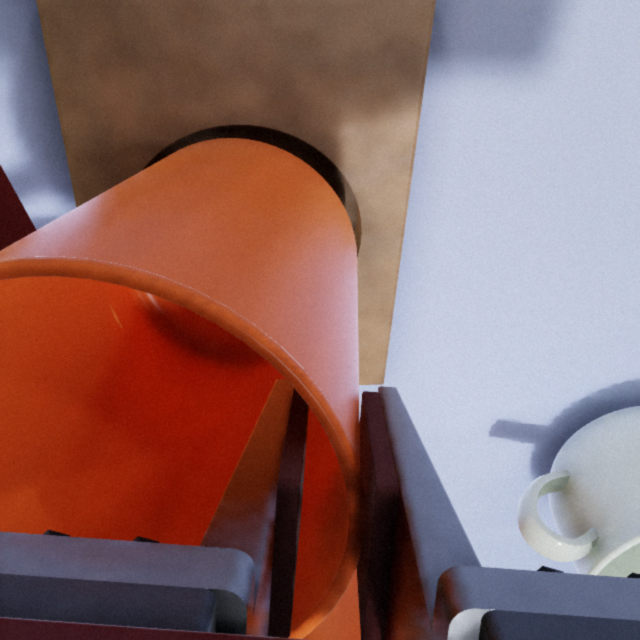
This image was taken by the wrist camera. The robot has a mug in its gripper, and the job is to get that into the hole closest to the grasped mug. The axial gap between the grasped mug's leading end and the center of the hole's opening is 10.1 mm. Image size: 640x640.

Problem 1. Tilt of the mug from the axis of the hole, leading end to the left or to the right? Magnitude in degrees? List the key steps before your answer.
Leading end at (240, 255)
50 mm back along its center line: (194, 337)
If it were straight, that would be at (233, 371)
The difference has a component of 39.6 px to the left
At about 4.39 px/mm, that's 39.6 / 4.39 = 9.0 mm
Its back end leans asin(9.0 / 50) = 10° that way, so its leading end points to the right
=> 10° right
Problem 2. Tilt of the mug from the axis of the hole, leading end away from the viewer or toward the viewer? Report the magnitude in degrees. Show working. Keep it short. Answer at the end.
Leading end at (240, 255)
50 mm back along its center line: (194, 337)
If it were straight, that would be at (233, 371)
The difference has a component of 27.7 px toward the viewer
At about 3.29 px/mm, that's 27.7 / 3.29 = 8.4 mm
Its back end leans asin(8.4 / 50) = 10° that way, so its leading end points away from the viewer
=> 10° away
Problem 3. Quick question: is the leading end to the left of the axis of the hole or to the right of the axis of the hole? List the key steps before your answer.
Leading end at (240, 255), hole at (244, 237)
Gap along the axis ≈ 10.1 mm
Pushed straight in, it lands at (241, 237)
Its miss has a component of 3.3 px to the left
Scale that way ≈ 3.33 px/mm
Offset = 3.3 / 3.33 = 1.0 mm
=> Left
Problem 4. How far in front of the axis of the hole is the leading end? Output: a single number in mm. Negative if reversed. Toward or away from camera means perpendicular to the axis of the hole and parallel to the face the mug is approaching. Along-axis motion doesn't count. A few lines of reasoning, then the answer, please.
Leading end at (240, 255), hole at (244, 237)
Gap along the axis ≈ 10.1 mm
Pushed straight in, it lands at (241, 237)
Its miss has a component of 0.0 px toward the viewer
Scale that way ≈ 2.85 px/mm
Offset = 0.0 / 2.85 = 0.0 mm
=> 0.0
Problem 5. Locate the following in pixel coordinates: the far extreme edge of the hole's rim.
(239, 329)
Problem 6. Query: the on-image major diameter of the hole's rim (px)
237
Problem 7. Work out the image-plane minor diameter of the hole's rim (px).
203
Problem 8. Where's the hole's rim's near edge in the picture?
(251, 125)
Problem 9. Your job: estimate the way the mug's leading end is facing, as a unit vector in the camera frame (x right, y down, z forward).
[0.10, -0.45, 0.89]
